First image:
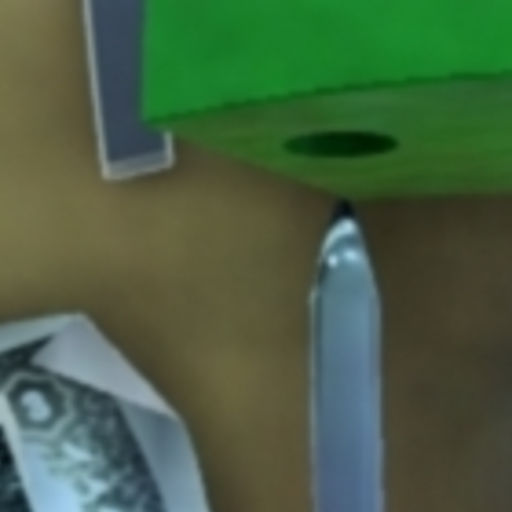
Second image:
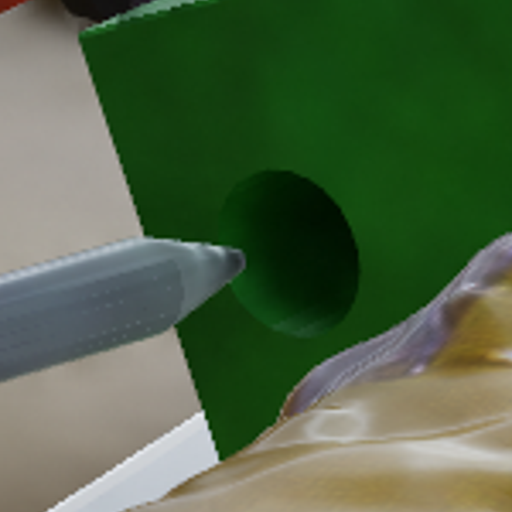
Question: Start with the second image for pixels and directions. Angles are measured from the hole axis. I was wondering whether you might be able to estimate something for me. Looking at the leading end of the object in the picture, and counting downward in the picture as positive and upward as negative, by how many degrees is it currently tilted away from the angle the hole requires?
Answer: +5°
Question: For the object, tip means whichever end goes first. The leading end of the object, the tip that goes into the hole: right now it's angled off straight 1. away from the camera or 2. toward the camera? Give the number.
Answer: 1
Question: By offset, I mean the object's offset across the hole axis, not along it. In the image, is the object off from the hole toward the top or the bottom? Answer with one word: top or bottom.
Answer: top
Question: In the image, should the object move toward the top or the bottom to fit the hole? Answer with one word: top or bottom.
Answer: bottom
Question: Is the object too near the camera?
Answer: Yes
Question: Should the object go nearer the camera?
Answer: No
